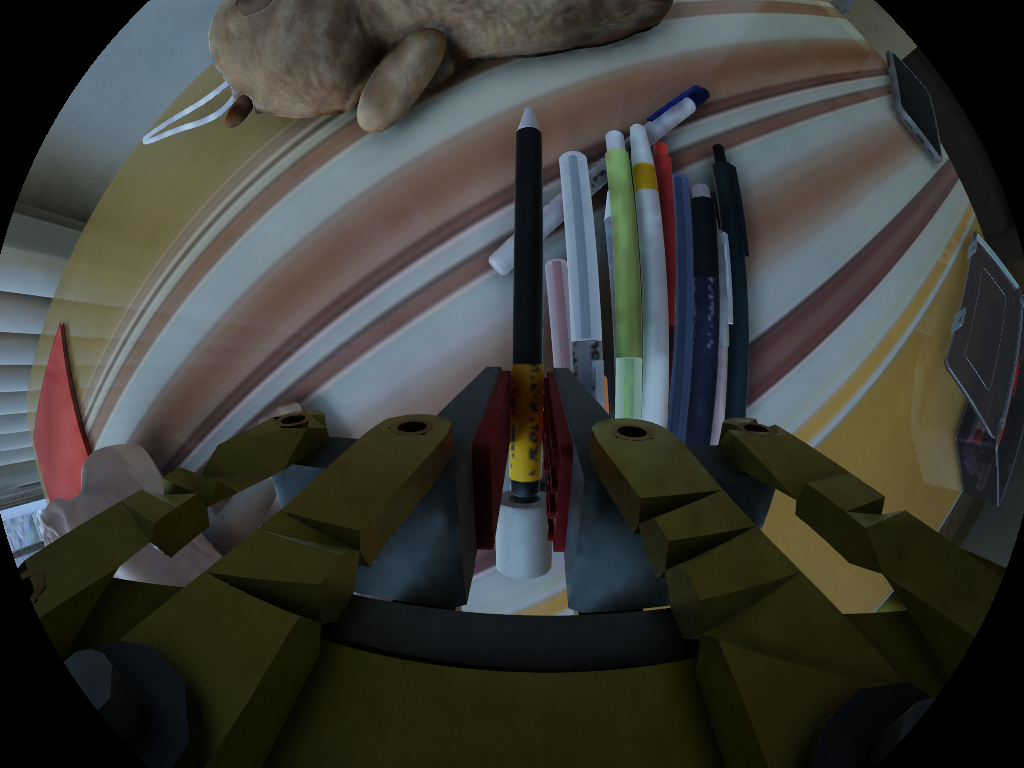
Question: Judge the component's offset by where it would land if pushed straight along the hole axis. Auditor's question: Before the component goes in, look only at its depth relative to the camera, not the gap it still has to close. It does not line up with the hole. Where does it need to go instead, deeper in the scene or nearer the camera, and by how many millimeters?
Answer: Deeper in the scene, 8.9 mm
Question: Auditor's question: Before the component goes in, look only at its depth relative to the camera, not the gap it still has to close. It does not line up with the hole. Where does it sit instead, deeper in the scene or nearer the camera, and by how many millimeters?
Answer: Nearer the camera, 8.9 mm
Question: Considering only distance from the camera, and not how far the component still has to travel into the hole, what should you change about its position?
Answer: Move it farther from the camera
